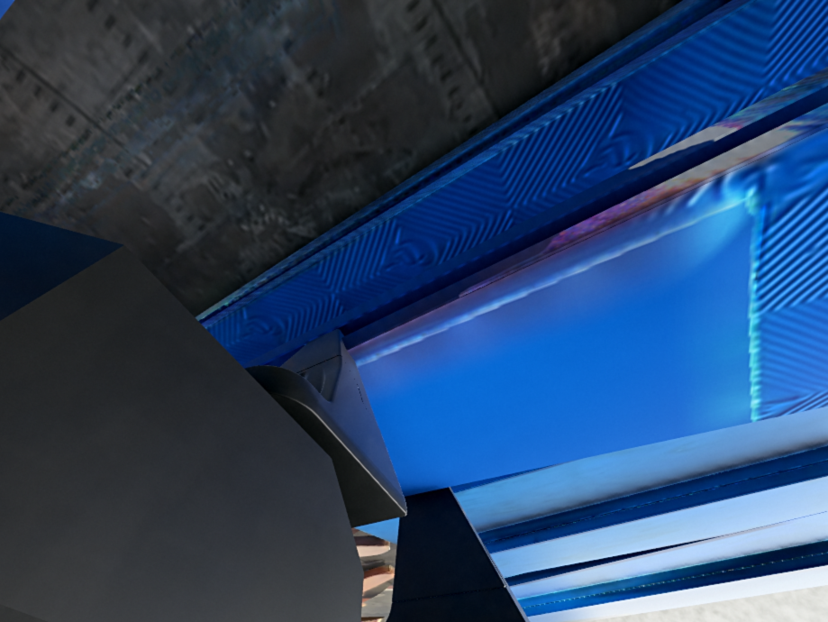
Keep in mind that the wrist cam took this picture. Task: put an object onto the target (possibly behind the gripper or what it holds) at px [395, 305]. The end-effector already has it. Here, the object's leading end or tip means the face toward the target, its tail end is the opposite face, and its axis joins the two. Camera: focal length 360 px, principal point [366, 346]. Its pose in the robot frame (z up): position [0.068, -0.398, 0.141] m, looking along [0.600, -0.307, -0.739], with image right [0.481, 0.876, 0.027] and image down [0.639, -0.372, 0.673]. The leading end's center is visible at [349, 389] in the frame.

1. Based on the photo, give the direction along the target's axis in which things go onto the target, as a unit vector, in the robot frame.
[0.00, 0.00, -1.00]
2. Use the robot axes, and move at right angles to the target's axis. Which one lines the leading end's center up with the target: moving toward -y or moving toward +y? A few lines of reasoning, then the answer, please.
Move to the right ≈ 19.7 mm, along [0.43, 0.90, 0.00]
Move further from the camera ≈ -20.2 mm, along [0.90, -0.43, 0.00]
y: 19.7 × 0.9 + -20.2 × -0.43 = 26.4 mm
Answer: +y
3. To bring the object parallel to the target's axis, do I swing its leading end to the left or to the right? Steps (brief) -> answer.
Leading end at [349, 389]
10 mm back along its center line: [347, 408]
If it were straight, that would be at [349, 409]
The difference has a component of 2.5 px to the left
At about 2.73 px/mm, that's 2.5 / 2.73 = 0.9 mm
Its tail end leans asin(0.9 / 10) = 5° that way, so its leading end points to the right
Answer: Left
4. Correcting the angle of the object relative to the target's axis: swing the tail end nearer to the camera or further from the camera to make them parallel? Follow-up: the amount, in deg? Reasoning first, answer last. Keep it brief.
Leading end at [349, 389]
10 mm back along its center line: [347, 408]
If it were straight, that would be at [349, 409]
The difference has a component of 1.5 px nearer to the camera
At about 1.71 px/mm, that's 1.5 / 1.71 = 0.9 mm
Its tail end leans asin(0.9 / 10) = 5° that way, so its leading end points further from the camera
Answer: Further, 5°
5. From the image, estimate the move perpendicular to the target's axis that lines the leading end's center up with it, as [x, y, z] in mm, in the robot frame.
[-9.7, 26.5, 0.0]
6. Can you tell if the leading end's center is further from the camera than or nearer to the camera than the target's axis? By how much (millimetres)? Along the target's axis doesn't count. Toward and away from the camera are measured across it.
Further, 20.2 mm
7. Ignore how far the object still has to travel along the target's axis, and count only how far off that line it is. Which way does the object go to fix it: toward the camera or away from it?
Toward the camera, 20.2 mm.
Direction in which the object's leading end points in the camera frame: [0.07, -0.61, 0.79]
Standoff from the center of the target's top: 24.9 mm
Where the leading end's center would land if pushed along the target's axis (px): [350, 345]
